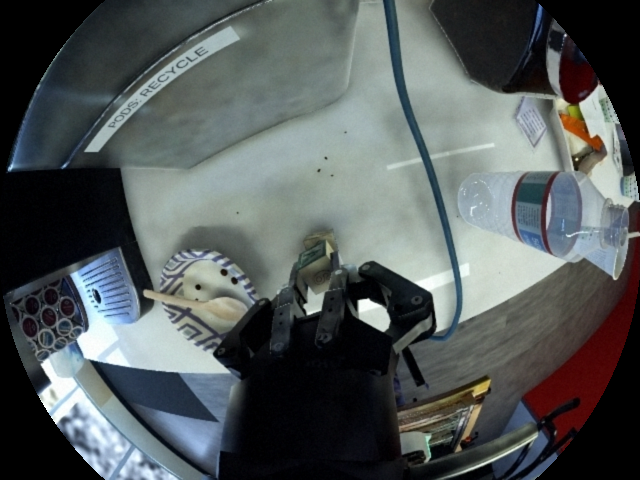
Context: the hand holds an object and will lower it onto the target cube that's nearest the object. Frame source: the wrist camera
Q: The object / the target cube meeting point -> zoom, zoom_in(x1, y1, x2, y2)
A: zoom_in(280, 200, 380, 300)
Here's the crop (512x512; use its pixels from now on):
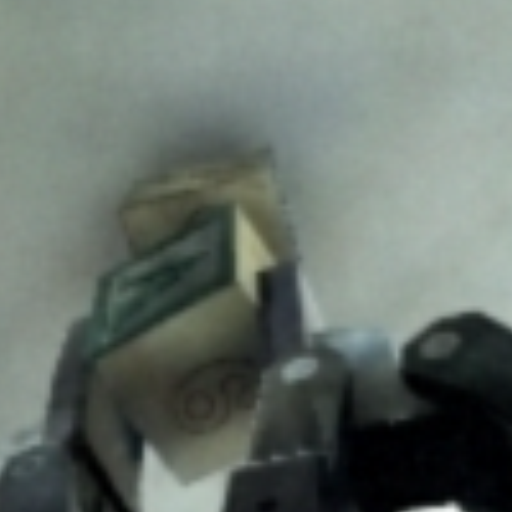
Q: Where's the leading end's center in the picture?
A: [208, 301]
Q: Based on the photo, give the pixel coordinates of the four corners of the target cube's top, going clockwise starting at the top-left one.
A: [116, 207], [273, 166], [313, 319], [160, 356]
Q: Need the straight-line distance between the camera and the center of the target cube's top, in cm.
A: 21.4 cm
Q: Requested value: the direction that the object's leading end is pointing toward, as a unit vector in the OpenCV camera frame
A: [0.02, -0.41, 0.91]
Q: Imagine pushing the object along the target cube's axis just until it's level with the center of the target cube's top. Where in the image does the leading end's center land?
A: [210, 292]
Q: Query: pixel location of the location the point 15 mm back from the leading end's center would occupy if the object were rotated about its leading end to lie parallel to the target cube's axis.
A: [204, 327]
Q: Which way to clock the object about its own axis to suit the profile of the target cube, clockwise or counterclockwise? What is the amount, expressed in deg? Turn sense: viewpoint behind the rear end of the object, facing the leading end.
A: 16 deg clockwise
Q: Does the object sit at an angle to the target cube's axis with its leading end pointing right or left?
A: left
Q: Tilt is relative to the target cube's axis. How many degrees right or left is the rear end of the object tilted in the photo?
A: 3° right.
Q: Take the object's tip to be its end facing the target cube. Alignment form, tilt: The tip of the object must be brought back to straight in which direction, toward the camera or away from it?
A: The tip must be brought back 11° away from the camera.
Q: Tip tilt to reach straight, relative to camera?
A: 11° away from the camera.
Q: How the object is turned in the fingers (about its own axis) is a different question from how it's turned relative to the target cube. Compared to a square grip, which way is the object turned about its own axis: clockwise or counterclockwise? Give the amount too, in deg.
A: 8 deg counterclockwise
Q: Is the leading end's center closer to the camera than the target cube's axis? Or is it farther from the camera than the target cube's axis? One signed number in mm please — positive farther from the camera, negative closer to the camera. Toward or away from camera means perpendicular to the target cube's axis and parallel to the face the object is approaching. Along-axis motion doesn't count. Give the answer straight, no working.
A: 5.8
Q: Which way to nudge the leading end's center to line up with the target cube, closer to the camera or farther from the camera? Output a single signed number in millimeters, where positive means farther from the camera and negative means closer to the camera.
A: -5.8
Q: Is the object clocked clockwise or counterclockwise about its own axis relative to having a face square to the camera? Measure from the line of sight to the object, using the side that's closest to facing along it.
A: counterclockwise
